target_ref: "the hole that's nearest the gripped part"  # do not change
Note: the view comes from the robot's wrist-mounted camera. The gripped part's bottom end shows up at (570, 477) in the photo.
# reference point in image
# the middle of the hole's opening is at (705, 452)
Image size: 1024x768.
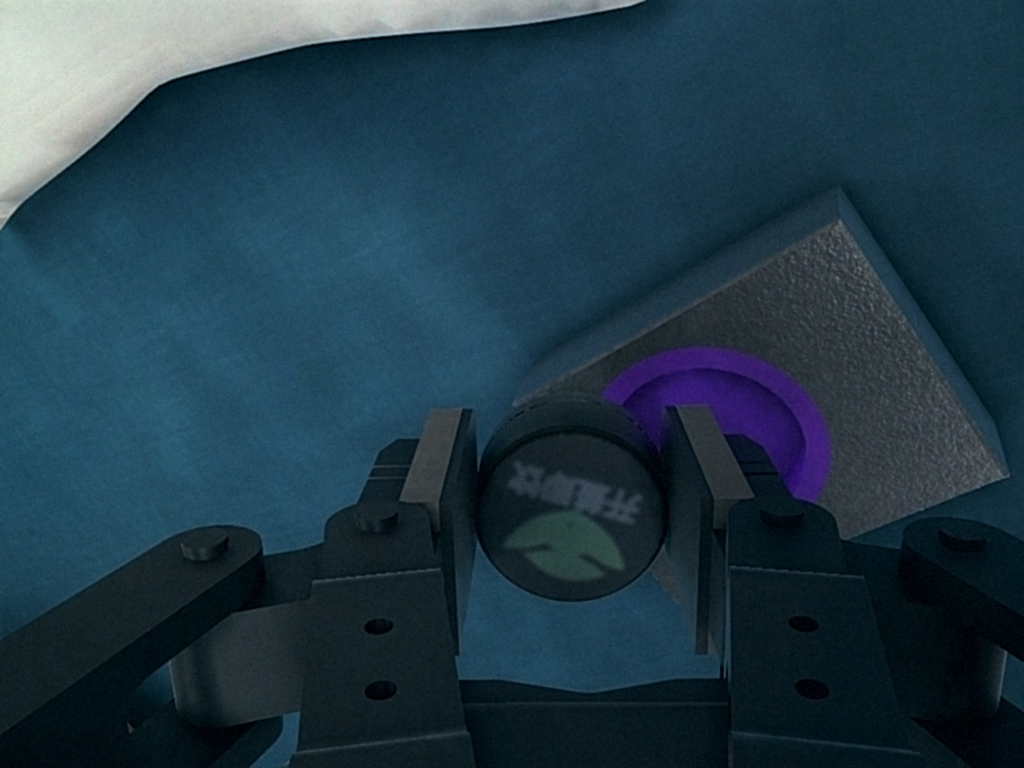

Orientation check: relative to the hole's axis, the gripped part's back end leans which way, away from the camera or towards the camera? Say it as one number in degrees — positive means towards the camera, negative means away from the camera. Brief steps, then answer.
If it were straight, the gripped part would be seen about 38° from end-on
It's seen about 24° from end-on
Its back end leans 38 - 24 = 14° towards the camera, so its leading end points away from the camera
Final answer: 14
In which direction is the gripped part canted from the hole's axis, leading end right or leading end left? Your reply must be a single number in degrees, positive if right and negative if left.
-9
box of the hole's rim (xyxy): [610, 368, 806, 528]
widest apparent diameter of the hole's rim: 198 px
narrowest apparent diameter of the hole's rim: 159 px
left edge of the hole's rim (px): (611, 428)
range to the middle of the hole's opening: 17.5 cm
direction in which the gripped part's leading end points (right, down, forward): [0.05, -0.33, 0.94]
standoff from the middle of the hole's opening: 16.5 mm
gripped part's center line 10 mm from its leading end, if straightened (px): (557, 515)
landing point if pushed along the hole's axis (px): (589, 423)
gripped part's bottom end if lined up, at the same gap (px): (696, 509)
